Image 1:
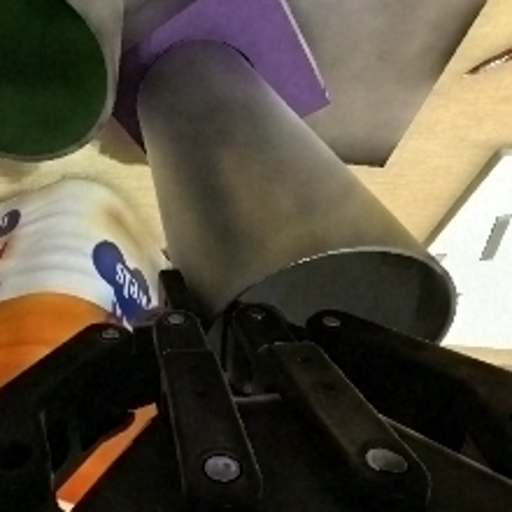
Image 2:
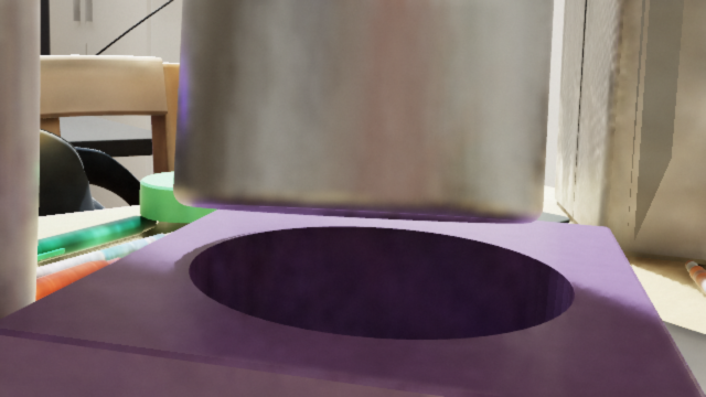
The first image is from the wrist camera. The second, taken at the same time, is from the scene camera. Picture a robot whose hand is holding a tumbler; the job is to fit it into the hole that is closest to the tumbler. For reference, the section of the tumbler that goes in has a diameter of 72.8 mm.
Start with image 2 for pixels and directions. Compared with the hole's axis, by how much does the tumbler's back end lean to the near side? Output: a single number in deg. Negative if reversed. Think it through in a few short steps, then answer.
If it were straight, the tumbler would be seen about 78° from end-on
It's seen about 91° from end-on
Its back end leans 91 - 78 = 13° to the far side, so its leading end points to the near side
Final answer: -13
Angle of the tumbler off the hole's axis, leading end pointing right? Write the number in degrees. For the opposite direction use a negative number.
0
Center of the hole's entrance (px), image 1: (197, 98)
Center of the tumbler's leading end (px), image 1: (194, 100)
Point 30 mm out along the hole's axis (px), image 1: (199, 126)
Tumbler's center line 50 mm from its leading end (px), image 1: (213, 137)
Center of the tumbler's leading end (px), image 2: (357, 215)
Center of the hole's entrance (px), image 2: (380, 269)
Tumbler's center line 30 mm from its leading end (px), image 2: (364, 66)
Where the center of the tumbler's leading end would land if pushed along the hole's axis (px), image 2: (354, 265)
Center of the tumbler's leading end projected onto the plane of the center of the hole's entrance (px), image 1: (194, 91)
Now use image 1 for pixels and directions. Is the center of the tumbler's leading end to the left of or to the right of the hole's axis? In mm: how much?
Left, 2.0 mm
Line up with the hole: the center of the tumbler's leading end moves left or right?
Right
